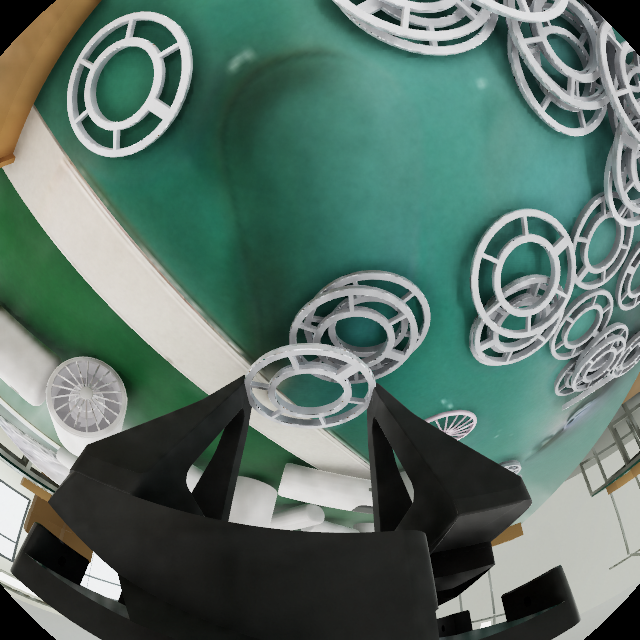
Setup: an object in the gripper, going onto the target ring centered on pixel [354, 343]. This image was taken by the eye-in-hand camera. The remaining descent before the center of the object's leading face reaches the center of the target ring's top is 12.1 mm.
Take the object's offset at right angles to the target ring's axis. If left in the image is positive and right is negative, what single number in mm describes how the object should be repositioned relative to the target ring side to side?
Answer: -18.5 mm
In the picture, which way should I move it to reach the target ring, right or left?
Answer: right
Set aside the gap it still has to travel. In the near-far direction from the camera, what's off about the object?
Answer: It's too far from the camera.
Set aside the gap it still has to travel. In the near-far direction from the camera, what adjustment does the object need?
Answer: Move it nearer the camera.
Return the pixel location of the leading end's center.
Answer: [309, 387]
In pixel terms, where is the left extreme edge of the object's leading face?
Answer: [249, 388]
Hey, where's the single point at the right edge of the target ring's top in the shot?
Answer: [417, 340]
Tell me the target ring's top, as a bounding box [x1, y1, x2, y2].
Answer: [289, 289, 418, 384]
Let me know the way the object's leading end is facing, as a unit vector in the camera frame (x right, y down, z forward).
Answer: [-0.02, -0.63, 0.78]
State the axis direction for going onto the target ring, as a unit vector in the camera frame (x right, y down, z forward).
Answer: [0.01, -0.63, 0.78]
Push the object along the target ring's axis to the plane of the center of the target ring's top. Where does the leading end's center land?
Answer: [310, 365]
